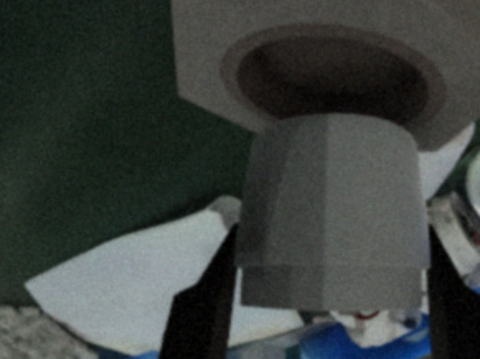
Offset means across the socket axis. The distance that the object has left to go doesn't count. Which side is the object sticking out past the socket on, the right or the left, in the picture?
right
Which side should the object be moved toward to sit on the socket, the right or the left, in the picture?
left
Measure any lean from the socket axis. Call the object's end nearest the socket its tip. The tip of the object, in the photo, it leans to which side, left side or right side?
left
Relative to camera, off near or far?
Far
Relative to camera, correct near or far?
Near
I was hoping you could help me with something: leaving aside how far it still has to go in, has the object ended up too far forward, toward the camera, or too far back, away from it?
back
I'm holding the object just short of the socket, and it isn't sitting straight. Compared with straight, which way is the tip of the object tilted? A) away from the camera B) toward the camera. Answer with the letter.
B
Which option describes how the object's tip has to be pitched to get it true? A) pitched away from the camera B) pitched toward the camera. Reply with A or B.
A
